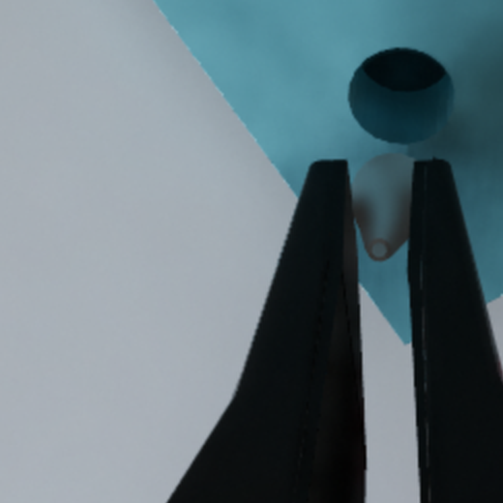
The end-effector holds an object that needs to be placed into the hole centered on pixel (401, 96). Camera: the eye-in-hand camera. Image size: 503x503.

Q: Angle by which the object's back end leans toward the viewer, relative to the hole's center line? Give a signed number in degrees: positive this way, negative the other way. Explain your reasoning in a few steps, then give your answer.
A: If it were straight, the object would be seen about 29° from end-on
It's seen about 14° from end-on
Its back end leans 29 - 14 = 15° toward the viewer, so its leading end points away from the viewer
Answer: 15
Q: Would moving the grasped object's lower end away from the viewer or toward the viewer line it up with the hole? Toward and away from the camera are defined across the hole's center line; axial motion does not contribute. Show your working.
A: Leading end at x=393, y=193, hole at x=401, y=96
Gap along the axis ≈ 4.2 mm
Pushed straight in, it lands at x=394, y=172
Its miss has a component of 76.4 px away from the viewer
Scale that way ≈ 9.55 px/mm
Offset = 76.4 / 9.55 = 8.0 mm
Answer: Toward
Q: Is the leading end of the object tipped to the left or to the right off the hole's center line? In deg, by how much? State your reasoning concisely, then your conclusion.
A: Leading end at x=393, y=193
10 mm back along its center line: x=385, y=221
If it were straight, that would be at x=388, y=248
The difference has a component of 5.0 px to the left
At about 11.5 px/mm, that's 5.0 / 11.5 = 0.4 mm
Its back end leans asin(0.4 / 10) = 2° that way, so its leading end points to the right
Answer: 2 degrees right
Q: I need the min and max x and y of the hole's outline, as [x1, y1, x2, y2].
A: [348, 48, 454, 143]
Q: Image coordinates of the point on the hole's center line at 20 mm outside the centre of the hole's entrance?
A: x=392, y=200
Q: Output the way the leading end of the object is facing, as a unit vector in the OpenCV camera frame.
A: [0.12, -0.16, 0.98]
